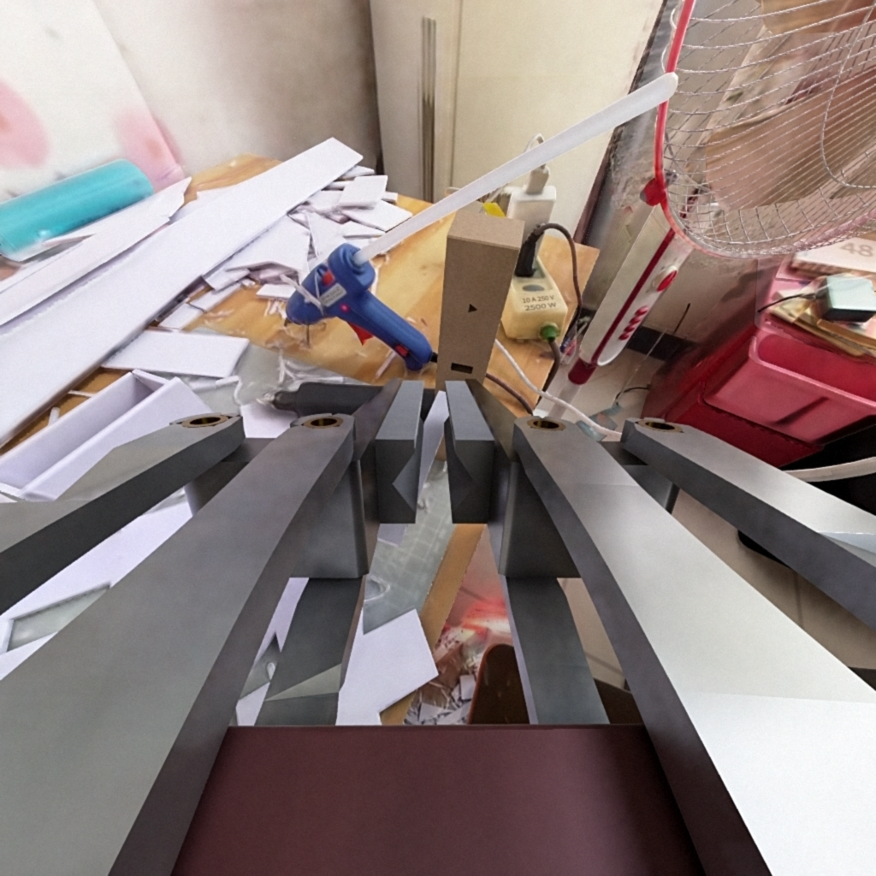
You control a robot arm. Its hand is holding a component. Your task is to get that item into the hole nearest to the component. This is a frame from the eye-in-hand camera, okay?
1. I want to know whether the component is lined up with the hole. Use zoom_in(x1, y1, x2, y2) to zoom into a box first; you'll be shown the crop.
zoom_in(370, 310, 530, 470)
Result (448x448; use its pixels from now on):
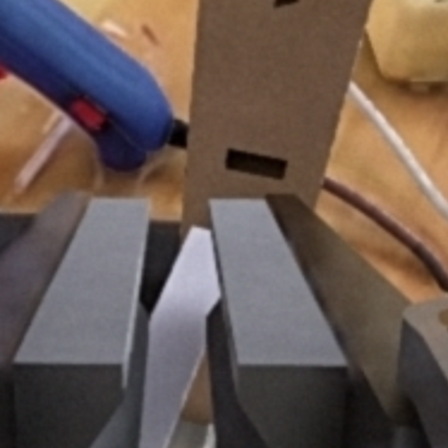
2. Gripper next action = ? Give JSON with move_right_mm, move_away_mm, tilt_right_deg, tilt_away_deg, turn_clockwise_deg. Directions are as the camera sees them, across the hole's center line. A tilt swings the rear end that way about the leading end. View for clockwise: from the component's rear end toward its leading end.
{"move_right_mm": 2.7, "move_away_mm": 4.0, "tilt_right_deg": 6, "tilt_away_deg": 4, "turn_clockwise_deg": 2}
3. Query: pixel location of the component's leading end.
(217, 238)
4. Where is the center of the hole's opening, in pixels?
(254, 164)
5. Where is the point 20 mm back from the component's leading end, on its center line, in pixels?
(176, 337)
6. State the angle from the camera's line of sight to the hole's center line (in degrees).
46
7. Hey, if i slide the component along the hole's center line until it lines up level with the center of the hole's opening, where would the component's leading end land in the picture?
(243, 143)
